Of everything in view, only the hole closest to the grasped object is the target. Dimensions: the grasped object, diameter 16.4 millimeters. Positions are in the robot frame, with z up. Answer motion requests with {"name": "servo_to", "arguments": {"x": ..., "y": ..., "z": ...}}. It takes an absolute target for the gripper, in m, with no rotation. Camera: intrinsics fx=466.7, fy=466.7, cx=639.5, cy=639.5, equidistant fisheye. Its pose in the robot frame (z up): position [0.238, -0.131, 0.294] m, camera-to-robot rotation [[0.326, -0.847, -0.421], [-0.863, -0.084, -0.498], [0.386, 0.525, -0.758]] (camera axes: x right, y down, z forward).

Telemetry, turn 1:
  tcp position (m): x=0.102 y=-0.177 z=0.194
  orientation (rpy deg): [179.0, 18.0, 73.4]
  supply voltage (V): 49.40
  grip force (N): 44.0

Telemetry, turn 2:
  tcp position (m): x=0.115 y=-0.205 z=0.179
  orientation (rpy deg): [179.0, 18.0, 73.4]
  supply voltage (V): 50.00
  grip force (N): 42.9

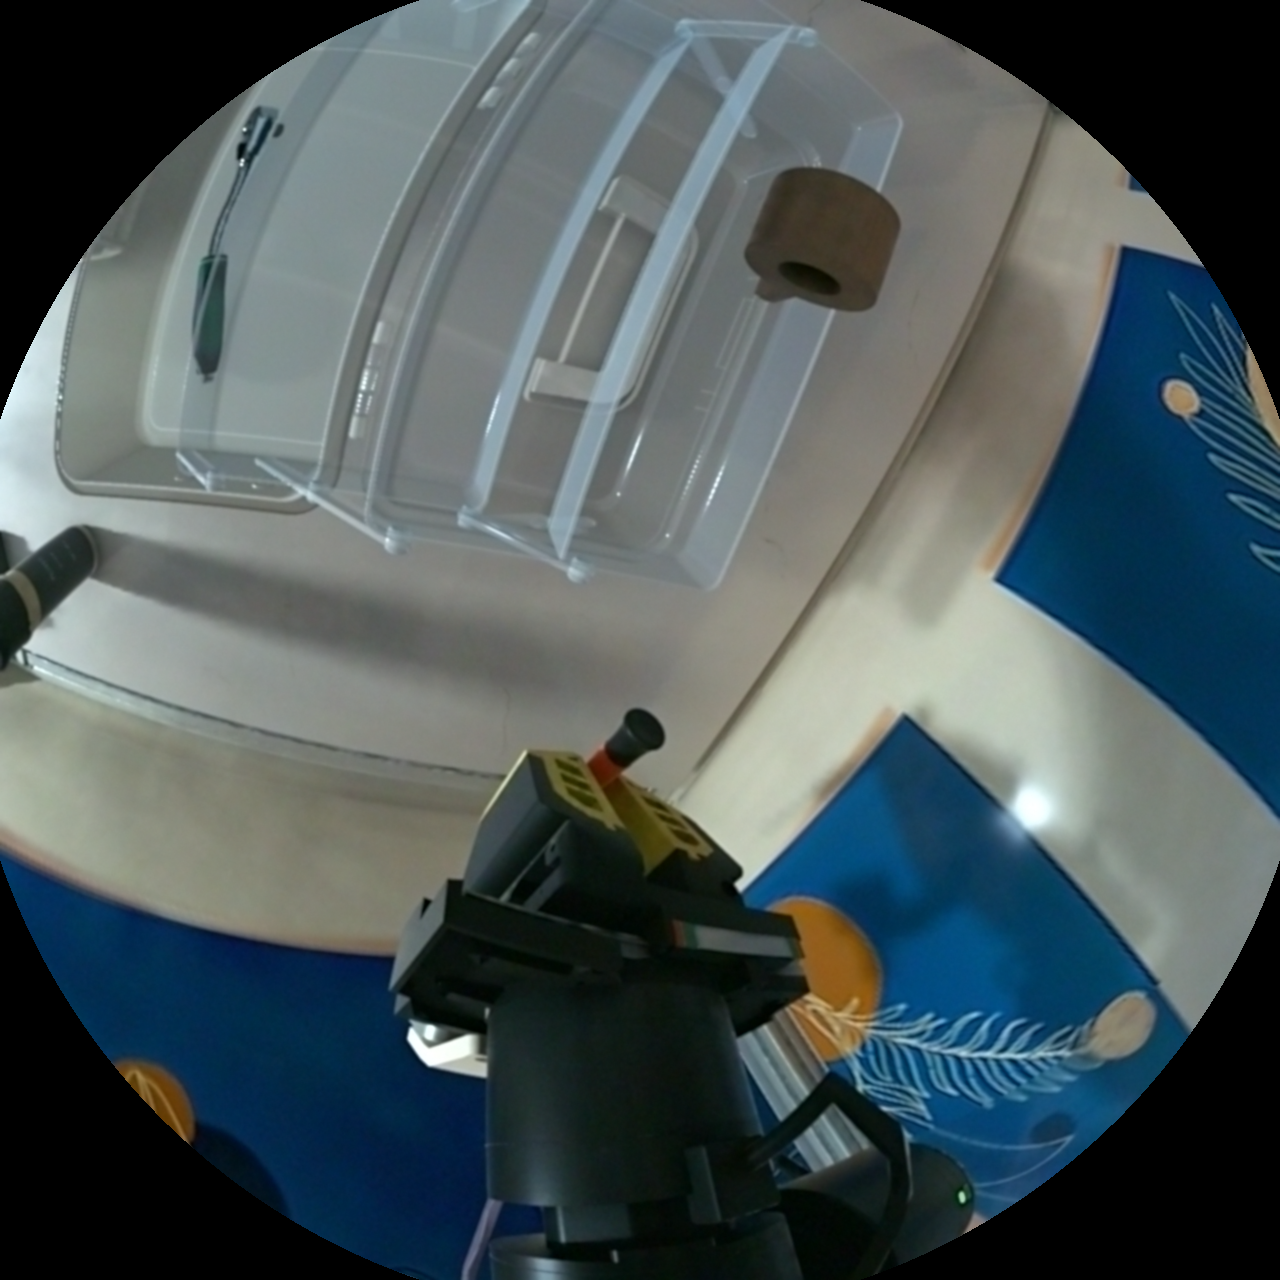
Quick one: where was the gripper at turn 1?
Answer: x=0.102 y=-0.177 z=0.194
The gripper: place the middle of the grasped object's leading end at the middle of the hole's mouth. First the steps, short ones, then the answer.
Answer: Now at x=0.115 y=-0.205 z=0.179
Move by x=0.149 y=-0.005 z=-0.016
x: 0.115 + 0.149 = 0.264
y: -0.205 - 0.005 = -0.210
z: 0.179 - 0.016 = 0.163
=> {"name": "servo_to", "arguments": {"x": 0.264, "y": -0.210, "z": 0.163}}
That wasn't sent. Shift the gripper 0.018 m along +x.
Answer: {"name": "servo_to", "arguments": {"x": 0.133, "y": -0.205, "z": 0.179}}
